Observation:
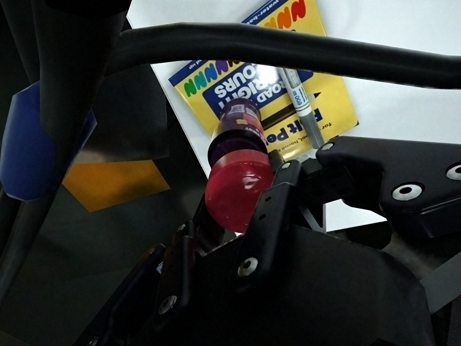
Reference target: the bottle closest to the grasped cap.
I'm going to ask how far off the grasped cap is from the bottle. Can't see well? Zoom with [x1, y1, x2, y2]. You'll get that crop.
[190, 90, 320, 220]
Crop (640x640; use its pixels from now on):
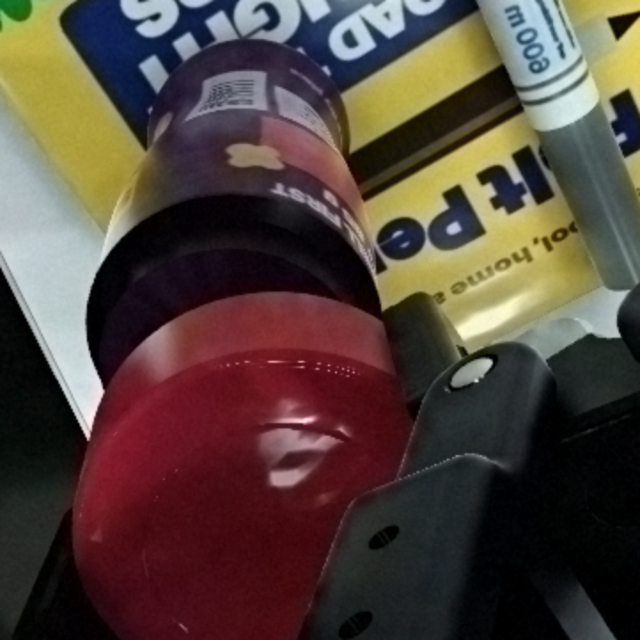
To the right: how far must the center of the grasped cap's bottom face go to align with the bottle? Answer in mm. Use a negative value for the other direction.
-6.8
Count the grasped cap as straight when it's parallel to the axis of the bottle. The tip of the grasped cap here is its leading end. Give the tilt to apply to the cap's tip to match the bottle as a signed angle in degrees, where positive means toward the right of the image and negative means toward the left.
+2°
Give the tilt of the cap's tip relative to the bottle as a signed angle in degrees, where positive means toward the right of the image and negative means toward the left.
-2°
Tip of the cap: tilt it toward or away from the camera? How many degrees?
Toward, 9°
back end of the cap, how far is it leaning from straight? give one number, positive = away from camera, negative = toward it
-9°
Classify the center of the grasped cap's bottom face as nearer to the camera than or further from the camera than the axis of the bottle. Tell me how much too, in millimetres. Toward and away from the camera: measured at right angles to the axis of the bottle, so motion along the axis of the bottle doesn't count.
nearer, 3.1 mm
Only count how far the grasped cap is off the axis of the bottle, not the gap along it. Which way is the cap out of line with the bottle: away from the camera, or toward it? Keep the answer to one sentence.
It is out of line toward the camera.
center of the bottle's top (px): (230, 370)
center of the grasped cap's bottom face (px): (272, 466)
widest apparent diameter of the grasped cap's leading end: 369 px
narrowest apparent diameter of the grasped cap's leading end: 327 px
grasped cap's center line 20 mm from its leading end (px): (278, 545)
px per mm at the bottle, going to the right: 6.3
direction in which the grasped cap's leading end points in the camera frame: [0.02, -0.42, 0.91]
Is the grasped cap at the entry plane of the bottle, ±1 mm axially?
no
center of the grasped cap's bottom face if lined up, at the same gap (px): (221, 482)
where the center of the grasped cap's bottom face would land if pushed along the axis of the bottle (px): (274, 355)
